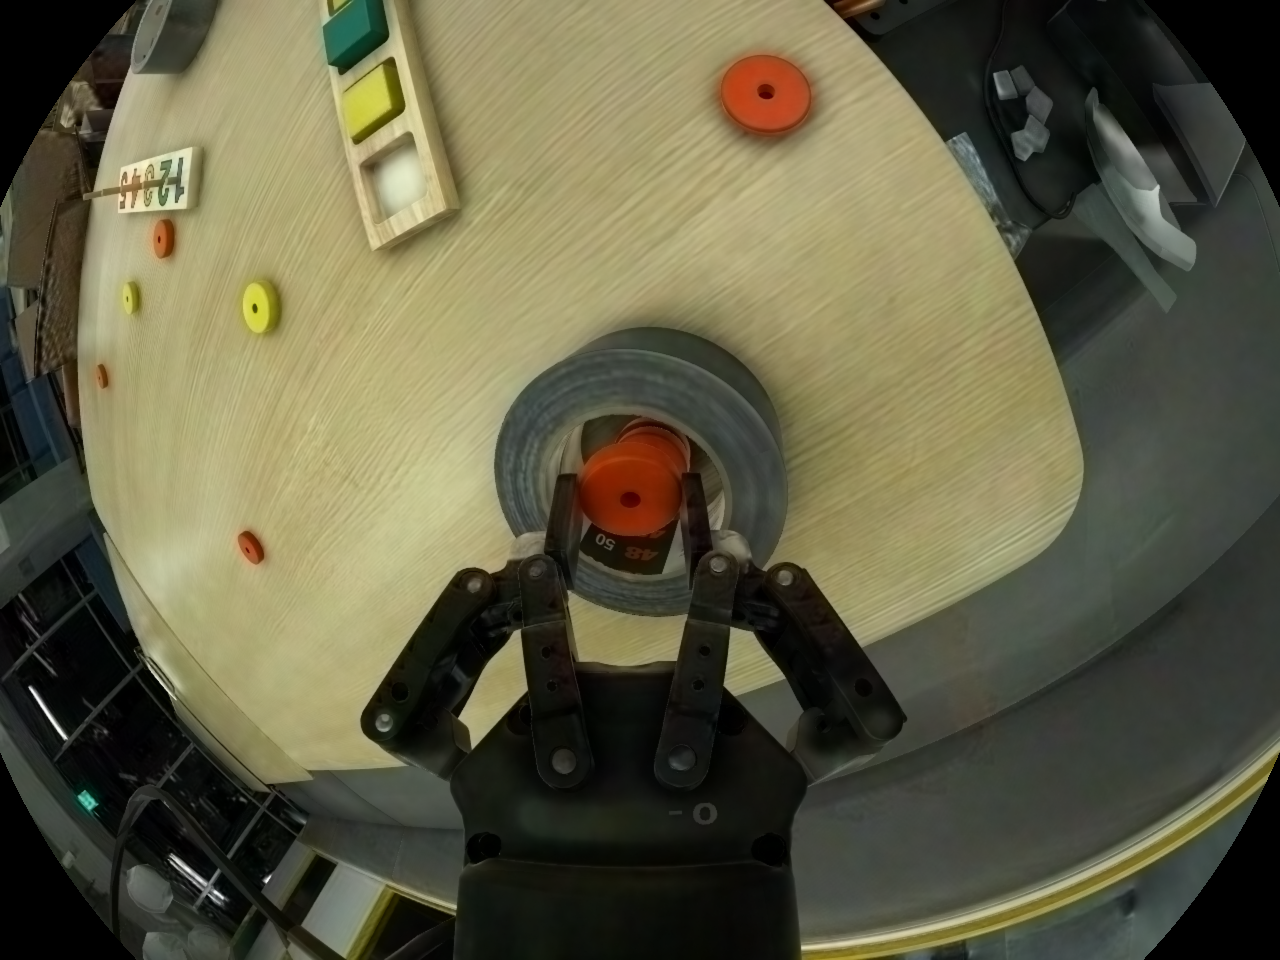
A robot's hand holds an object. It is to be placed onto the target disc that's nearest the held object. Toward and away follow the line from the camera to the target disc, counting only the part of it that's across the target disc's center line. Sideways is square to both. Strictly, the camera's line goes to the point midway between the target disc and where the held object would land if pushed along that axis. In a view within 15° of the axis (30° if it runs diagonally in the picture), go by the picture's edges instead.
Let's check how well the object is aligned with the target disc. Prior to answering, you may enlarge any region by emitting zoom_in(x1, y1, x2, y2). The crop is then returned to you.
zoom_in(500, 290, 750, 540)
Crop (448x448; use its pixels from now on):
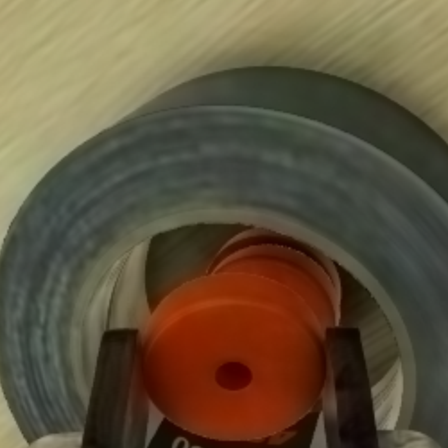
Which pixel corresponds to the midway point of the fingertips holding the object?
(233, 356)
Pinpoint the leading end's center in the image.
(233, 345)
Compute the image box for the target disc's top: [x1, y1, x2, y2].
[196, 257, 334, 384]
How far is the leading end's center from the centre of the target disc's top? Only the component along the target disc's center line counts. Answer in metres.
0.040 m
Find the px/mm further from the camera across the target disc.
3.4
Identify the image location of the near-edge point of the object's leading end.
(270, 275)
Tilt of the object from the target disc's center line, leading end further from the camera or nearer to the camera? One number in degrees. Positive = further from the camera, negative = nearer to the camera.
-4
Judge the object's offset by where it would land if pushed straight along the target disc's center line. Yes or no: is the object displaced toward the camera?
Yes
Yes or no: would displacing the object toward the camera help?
No
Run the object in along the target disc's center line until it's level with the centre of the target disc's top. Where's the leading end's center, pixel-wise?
(273, 271)
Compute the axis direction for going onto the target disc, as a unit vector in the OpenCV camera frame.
[0.22, -0.45, 0.87]
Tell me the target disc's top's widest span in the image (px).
141
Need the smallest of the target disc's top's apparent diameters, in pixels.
124
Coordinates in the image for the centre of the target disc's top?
(264, 323)
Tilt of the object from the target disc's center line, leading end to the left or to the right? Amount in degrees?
16° left
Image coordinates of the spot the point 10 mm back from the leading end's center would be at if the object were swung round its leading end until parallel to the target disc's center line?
(221, 367)
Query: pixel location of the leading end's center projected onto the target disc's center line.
(224, 403)
